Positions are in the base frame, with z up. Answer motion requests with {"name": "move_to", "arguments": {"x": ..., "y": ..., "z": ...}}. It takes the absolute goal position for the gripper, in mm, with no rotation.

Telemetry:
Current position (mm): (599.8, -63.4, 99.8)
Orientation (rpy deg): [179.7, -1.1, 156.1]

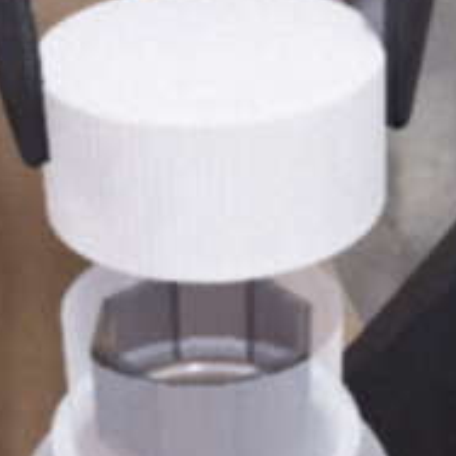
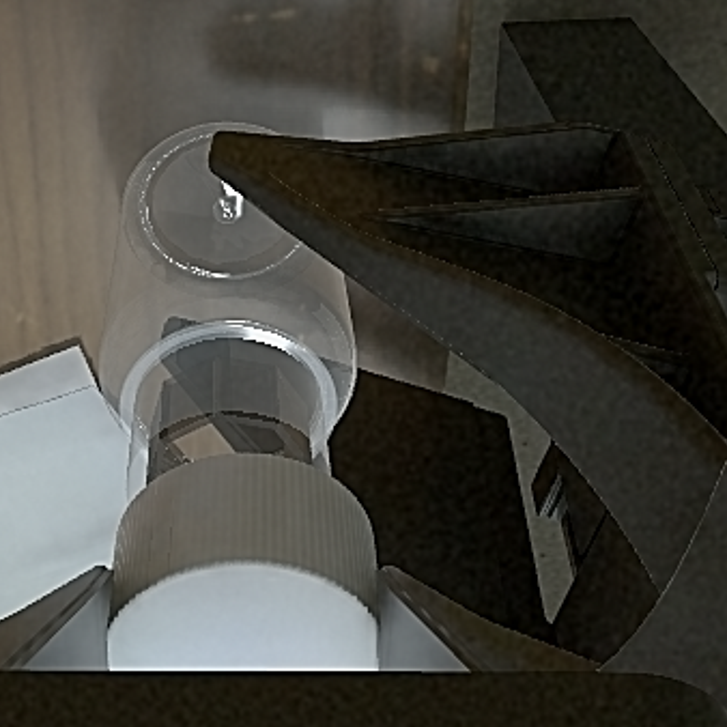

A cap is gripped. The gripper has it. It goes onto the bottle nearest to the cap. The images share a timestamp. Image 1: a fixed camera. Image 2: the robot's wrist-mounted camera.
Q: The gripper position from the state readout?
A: (599.8, -63.4, 99.8)
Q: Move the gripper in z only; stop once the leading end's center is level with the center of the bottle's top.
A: {"name": "move_to", "arguments": {"x": 599.8, "y": -63.4, "z": 84.6}}
